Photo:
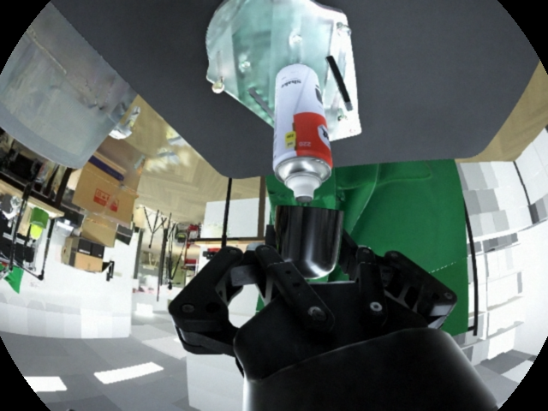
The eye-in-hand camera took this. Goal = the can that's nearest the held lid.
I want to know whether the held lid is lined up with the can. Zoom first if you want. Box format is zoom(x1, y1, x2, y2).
zoom(250, 160, 380, 290)
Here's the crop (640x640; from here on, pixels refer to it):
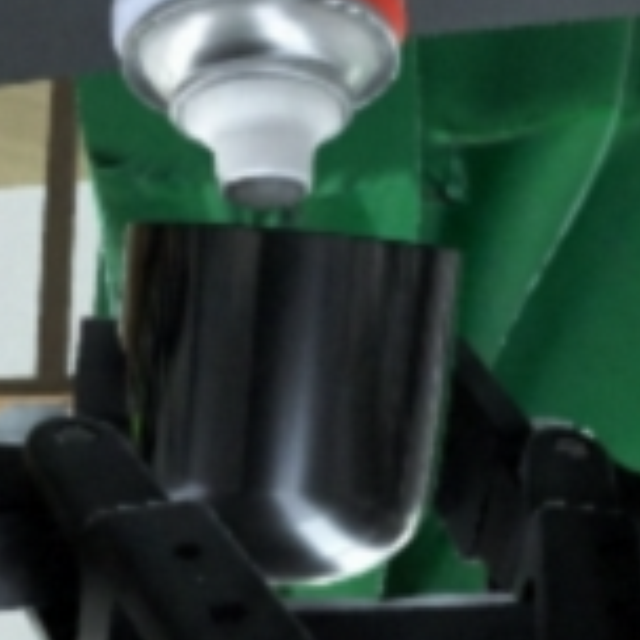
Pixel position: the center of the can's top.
(265, 193)
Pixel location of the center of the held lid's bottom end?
(295, 239)
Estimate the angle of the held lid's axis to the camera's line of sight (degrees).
87°
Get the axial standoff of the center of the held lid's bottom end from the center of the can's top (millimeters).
11 mm
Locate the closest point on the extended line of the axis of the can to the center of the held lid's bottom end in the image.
(267, 255)
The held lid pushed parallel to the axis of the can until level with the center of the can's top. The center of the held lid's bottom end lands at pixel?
(293, 176)
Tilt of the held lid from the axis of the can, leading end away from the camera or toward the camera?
Toward
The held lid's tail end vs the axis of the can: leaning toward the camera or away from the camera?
Away
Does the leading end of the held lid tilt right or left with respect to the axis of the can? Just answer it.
Right
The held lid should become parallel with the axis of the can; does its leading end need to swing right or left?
Left
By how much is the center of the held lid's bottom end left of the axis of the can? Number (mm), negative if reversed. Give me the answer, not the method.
-5
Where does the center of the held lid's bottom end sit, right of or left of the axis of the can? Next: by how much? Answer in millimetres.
Right, 5 mm
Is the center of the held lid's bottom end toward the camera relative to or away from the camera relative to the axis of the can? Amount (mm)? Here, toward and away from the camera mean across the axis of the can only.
Toward, 7 mm
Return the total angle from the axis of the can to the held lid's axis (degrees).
19°
